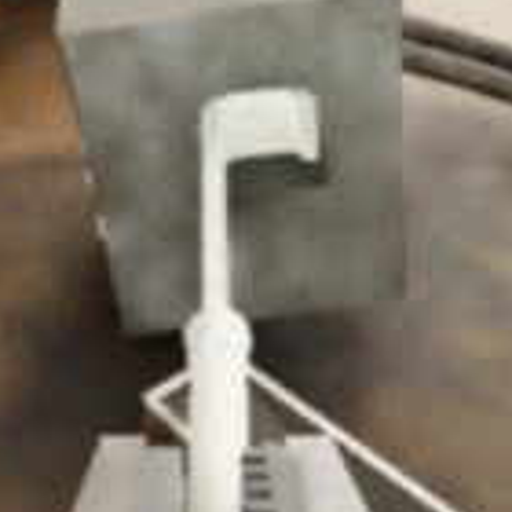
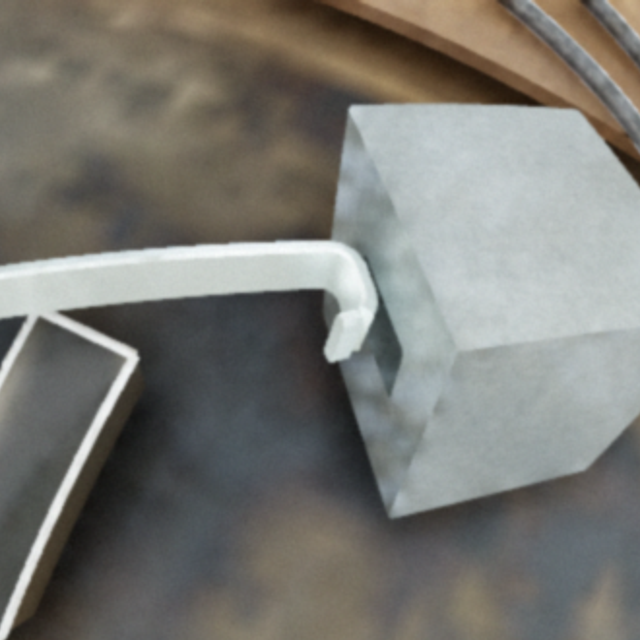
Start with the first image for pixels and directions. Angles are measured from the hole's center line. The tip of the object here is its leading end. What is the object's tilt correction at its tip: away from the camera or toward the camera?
The tip needs 8.4° toward the camera.

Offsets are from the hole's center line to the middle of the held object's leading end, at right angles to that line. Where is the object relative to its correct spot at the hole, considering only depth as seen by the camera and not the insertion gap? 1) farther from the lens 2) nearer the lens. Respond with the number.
2
